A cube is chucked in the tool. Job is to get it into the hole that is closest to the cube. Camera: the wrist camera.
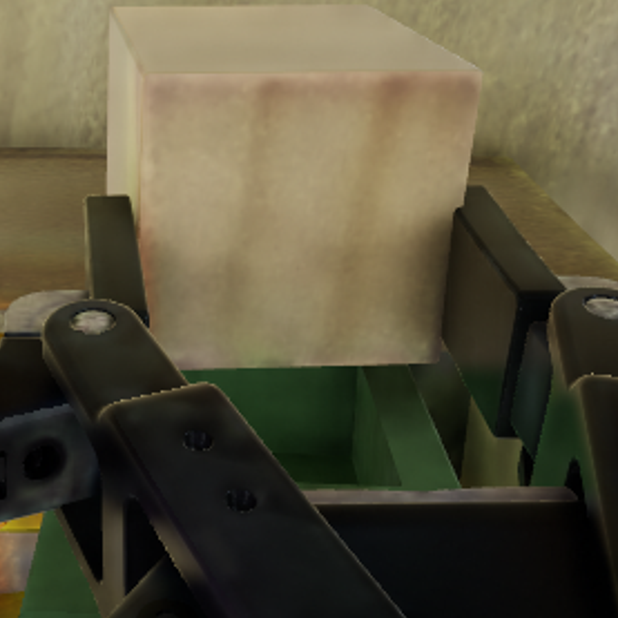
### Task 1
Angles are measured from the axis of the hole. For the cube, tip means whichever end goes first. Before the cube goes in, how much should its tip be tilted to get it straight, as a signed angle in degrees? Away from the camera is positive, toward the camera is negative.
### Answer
-3°

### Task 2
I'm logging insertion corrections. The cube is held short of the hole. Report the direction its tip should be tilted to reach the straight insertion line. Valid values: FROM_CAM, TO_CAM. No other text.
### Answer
TO_CAM

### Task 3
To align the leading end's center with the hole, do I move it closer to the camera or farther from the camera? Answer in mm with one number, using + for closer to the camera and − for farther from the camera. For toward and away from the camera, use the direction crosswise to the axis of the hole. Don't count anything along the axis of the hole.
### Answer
-12

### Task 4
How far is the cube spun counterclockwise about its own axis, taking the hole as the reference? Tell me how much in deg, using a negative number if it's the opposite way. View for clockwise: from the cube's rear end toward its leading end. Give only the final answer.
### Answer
9

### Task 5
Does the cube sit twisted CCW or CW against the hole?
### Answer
It sits twisted 9° CCW.

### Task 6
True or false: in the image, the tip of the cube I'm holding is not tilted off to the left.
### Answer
False
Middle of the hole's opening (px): (249, 409)
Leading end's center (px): (253, 298)
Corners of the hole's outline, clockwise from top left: (130, 350), (359, 357), (402, 487), (113, 475)
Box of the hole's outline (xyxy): [113, 350, 402, 487]
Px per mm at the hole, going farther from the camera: 2.4
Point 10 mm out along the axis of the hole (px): (251, 362)
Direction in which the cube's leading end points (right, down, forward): [0.00, 0.92, 0.40]
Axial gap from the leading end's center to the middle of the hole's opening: 28 mm
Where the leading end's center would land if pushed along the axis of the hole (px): (247, 438)
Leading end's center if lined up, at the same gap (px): (254, 275)
